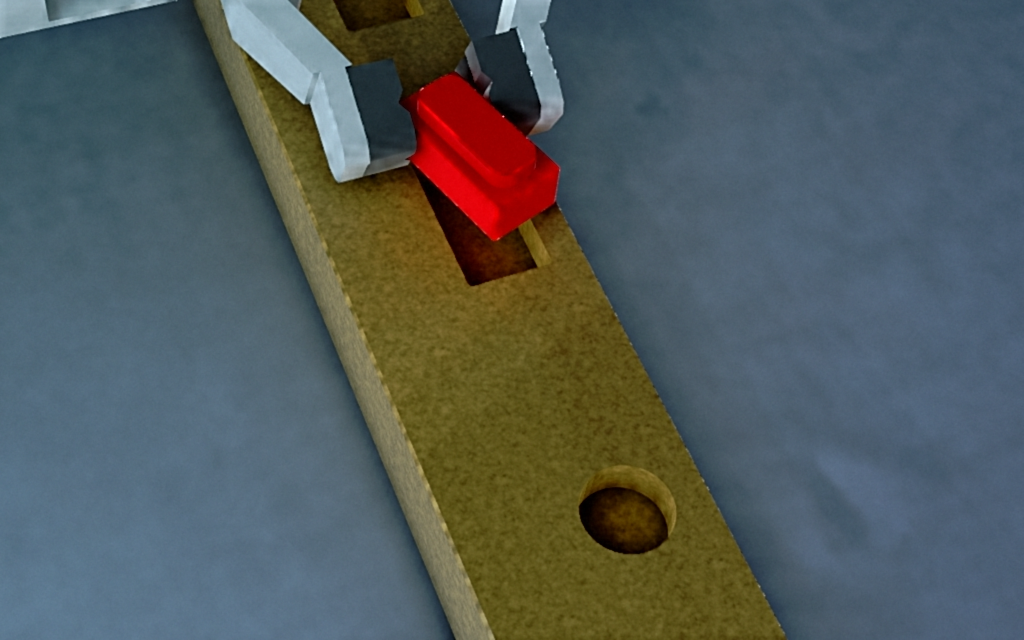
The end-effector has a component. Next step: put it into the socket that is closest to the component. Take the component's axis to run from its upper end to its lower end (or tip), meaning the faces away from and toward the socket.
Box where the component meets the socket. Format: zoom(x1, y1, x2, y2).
zoom(300, 40, 650, 390)
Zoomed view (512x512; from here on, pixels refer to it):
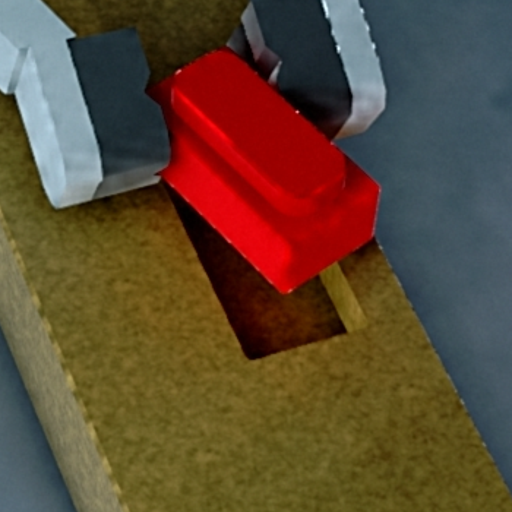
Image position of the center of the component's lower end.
[252, 191]
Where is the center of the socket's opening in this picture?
[262, 249]
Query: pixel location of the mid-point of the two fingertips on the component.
[223, 166]
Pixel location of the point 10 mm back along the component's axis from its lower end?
[257, 142]
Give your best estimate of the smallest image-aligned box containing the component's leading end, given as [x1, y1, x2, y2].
[131, 93, 375, 295]
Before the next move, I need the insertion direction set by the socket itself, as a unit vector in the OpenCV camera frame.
[-0.09, 0.55, 0.83]
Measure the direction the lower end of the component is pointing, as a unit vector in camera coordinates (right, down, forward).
[-0.08, 0.56, 0.82]
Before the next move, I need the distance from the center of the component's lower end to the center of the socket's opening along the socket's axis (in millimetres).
8.2 mm
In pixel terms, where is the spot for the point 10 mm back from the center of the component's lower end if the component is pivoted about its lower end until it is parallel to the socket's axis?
[257, 143]
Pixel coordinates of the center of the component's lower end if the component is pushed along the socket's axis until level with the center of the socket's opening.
[248, 229]
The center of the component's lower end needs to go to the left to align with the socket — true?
No
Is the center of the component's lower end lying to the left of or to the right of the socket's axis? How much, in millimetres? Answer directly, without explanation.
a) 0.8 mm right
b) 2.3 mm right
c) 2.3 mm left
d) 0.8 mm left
c
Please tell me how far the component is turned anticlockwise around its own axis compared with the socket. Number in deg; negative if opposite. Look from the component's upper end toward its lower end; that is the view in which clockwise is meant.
19
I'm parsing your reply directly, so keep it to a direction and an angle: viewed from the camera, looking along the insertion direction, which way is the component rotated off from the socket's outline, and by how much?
counterclockwise 19°
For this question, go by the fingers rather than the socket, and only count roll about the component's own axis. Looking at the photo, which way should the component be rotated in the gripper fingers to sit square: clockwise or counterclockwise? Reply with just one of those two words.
clockwise
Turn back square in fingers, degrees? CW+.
+20°
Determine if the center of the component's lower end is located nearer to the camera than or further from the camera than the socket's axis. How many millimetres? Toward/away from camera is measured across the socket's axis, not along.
Further, 3.2 mm
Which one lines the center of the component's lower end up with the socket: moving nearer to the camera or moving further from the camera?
Nearer
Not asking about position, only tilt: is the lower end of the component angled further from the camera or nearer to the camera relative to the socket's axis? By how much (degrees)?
Nearer, 1 degree
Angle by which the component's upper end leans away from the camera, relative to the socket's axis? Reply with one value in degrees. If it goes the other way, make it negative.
1
